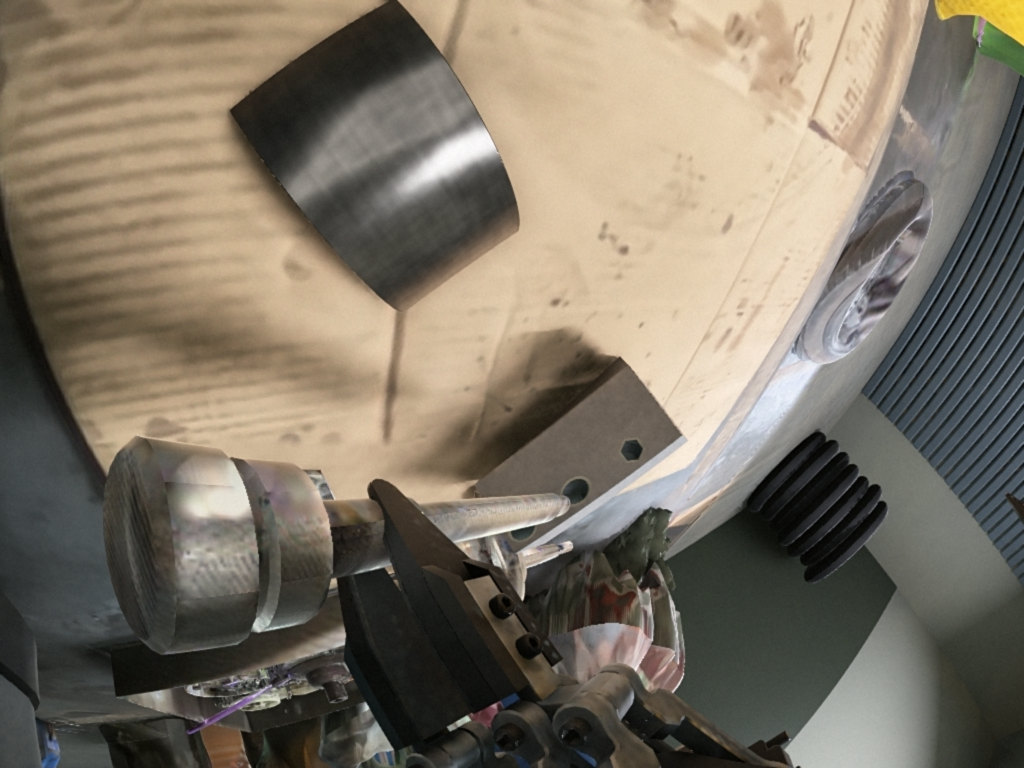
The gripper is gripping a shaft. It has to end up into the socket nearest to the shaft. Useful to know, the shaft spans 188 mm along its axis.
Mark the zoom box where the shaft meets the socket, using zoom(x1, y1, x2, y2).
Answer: zoom(450, 430, 610, 590)
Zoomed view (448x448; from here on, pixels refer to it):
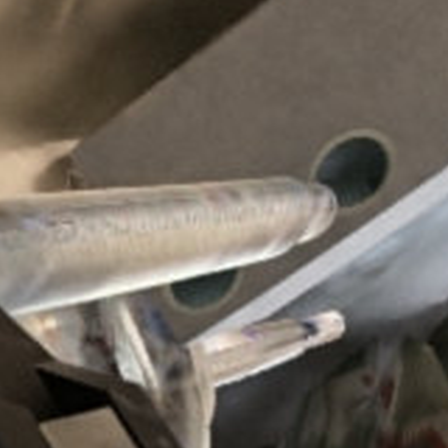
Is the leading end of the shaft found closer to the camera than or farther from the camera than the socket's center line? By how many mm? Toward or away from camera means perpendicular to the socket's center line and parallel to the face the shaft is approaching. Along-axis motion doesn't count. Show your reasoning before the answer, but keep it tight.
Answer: Leading end at [306, 212], socket at [351, 172]
Gap along the axis ≈ 36.5 mm
Pushed straight in, it lands at [368, 200]
Its miss has a component of 12.6 px closer to the camera
Scale that way ≈ 4.73 px/mm
Offset = 12.6 / 4.73 = 2.7 mm
=> Closer, 2.7 mm
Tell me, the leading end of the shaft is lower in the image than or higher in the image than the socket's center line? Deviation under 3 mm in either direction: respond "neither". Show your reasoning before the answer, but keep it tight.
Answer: Leading end at [306, 212], socket at [351, 172]
Gap along the axis ≈ 36.5 mm
Pushed straight in, it lands at [368, 200]
Its miss has a component of 30.0 px down in the image
Scale that way ≈ 4.92 px/mm
Offset = 30.0 / 4.92 = 6.1 mm
=> Lower
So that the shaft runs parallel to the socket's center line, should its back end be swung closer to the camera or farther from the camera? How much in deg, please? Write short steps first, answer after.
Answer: If it were straight, the shaft would be seen about 20° from end-on
It's seen about 21° from end-on
Its back end leans 21 - 20 = 1° farther from the camera, so its leading end points closer to the camera
=> Closer, 1°
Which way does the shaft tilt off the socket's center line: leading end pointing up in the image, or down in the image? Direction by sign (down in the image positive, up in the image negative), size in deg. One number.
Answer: 0
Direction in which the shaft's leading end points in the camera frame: [0.45, 0.18, 0.87]
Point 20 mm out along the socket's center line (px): [318, 176]
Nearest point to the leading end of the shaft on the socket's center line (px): [286, 180]
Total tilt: 1°
